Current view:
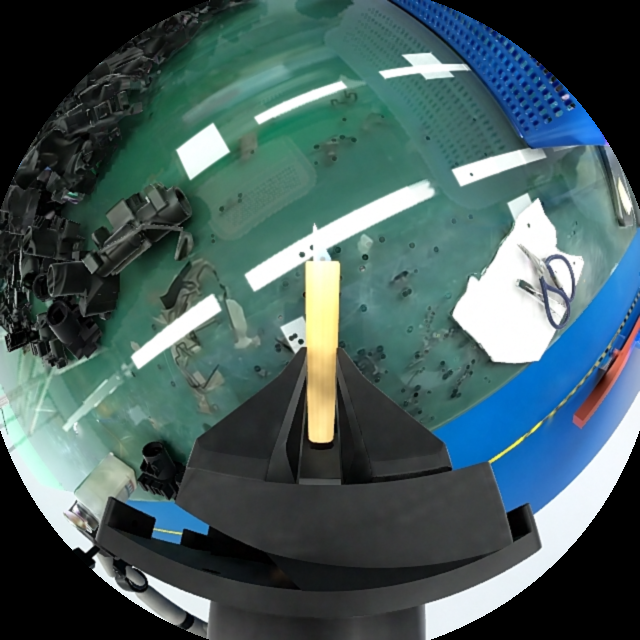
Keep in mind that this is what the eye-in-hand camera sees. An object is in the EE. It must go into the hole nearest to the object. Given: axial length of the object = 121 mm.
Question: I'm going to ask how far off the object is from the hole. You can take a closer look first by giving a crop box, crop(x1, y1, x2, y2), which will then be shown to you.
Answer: crop(250, 340, 370, 460)
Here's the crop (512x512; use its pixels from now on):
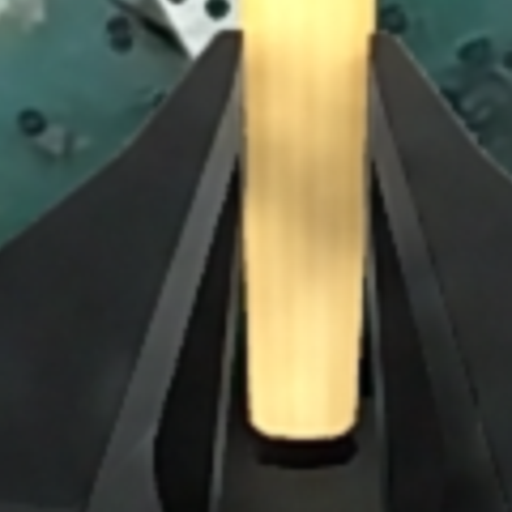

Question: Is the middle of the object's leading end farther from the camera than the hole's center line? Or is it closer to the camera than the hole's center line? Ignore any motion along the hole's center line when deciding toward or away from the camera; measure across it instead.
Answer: farther

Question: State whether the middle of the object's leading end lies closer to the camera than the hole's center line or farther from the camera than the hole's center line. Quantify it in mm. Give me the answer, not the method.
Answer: farther, 2.2 mm

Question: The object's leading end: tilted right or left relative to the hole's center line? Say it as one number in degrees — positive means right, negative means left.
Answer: -2

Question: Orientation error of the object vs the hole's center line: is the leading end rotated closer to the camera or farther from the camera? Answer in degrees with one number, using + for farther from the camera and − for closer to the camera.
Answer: -16

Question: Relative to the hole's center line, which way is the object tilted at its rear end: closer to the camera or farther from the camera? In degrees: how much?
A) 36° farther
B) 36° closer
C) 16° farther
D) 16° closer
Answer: C
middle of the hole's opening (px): (303, 447)
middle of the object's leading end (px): (302, 426)
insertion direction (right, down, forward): [0.02, 0.85, 0.52]
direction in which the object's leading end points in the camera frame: [-0.01, 0.96, 0.26]
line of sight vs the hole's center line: 28°
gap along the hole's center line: 2.6 mm
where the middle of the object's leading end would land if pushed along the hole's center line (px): (303, 434)
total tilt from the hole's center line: 16°
